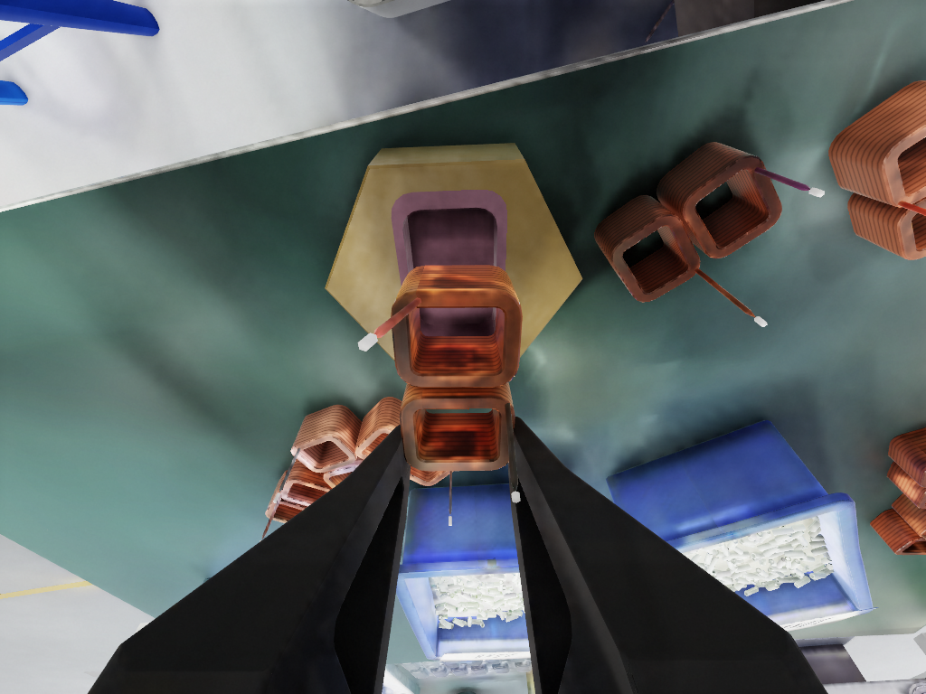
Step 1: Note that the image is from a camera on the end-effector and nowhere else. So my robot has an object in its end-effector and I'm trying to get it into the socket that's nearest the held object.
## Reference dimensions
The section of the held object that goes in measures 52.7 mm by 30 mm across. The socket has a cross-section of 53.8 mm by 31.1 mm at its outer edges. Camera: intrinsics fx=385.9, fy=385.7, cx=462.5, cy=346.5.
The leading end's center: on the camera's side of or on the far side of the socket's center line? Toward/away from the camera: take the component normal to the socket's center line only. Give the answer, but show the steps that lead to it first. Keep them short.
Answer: Leading end at [458, 351], socket at [453, 284]
Gap along the axis ≈ 32.7 mm
Pushed straight in, it lands at [458, 296]
Its miss has a component of 12.1 px away from the camera
Scale that way ≈ 2.42 px/mm
Offset = 12.1 / 2.42 = 5.0 mm
Answer: far side
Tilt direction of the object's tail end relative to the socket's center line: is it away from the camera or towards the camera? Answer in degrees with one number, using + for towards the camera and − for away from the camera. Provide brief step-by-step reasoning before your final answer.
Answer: Leading end at [458, 351]
50 mm back along its center line: [454, 475]
If it were straight, that would be at [457, 507]
The difference has a component of 28.3 px towards the camera
At about 2.95 px/mm, that's 28.3 / 2.95 = 9.6 mm
Its tail end leans asin(9.6 / 50) = 11° that way, so its leading end points away from the camera
Answer: 11
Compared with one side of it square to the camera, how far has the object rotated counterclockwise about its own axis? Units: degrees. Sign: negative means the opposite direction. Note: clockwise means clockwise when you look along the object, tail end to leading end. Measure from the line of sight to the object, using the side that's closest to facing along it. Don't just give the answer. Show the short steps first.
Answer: Across its leading end, its midline runs from [408, 351] to [508, 351]
Square to the camera, that would run from [408, 350] to [508, 352]
So it's rolled about 2° counterclockwise
Answer: 2
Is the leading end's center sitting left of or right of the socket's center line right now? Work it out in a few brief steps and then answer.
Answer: Leading end at [458, 351], socket at [453, 284]
Gap along the axis ≈ 32.7 mm
Pushed straight in, it lands at [458, 296]
Its miss has a component of 5.6 px right
Scale that way ≈ 2.75 px/mm
Offset = 5.6 / 2.75 = 2.0 mm
Answer: right
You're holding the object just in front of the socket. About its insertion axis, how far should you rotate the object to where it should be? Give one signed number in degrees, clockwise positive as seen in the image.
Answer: -2°
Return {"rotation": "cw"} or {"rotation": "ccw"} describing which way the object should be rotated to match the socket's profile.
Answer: {"rotation": "ccw"}
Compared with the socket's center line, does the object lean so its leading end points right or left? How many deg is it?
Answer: right, 1°
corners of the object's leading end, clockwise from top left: [401, 264], [512, 264], [504, 422], [413, 422]
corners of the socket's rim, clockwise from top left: [399, 210], [497, 206], [495, 342], [417, 345]
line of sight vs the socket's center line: 28°
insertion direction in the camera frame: [-0.01, -0.61, 0.79]
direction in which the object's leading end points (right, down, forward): [0.00, -0.45, 0.90]
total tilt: 11°
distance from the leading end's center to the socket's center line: 5.4 mm
